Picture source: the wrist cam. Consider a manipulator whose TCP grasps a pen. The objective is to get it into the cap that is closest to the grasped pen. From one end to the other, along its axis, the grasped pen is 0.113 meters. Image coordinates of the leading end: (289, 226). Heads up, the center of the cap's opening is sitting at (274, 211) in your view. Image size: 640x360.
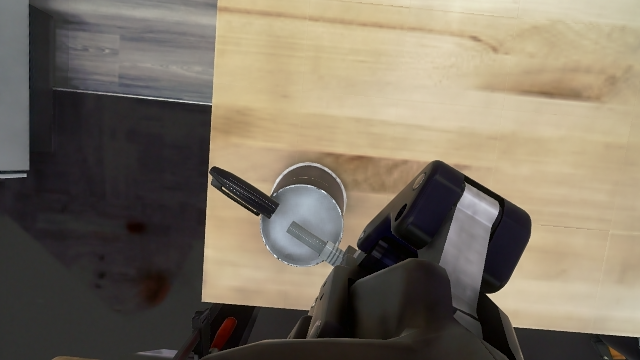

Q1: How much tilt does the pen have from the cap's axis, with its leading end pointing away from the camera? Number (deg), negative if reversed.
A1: 9
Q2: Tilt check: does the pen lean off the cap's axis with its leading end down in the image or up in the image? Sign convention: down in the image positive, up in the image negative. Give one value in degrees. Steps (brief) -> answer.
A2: Leading end at (289, 226)
30 mm back along its center line: (327, 251)
If it were straight, that would be at (326, 250)
The difference has a component of 0.0 px up in the image
At about 1.55 px/mm, that's 0.0 / 1.55 = 0.0 mm
Its tail end leans asin(0.0 / 30) = 0° that way
So: 0
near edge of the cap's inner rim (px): (274, 211)
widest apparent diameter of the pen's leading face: 14 px
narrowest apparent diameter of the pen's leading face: 1 px
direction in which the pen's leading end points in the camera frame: [-0.84, -0.54, 0.09]
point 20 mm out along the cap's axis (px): (298, 227)
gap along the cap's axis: 13.8 mm
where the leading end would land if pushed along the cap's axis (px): (272, 214)
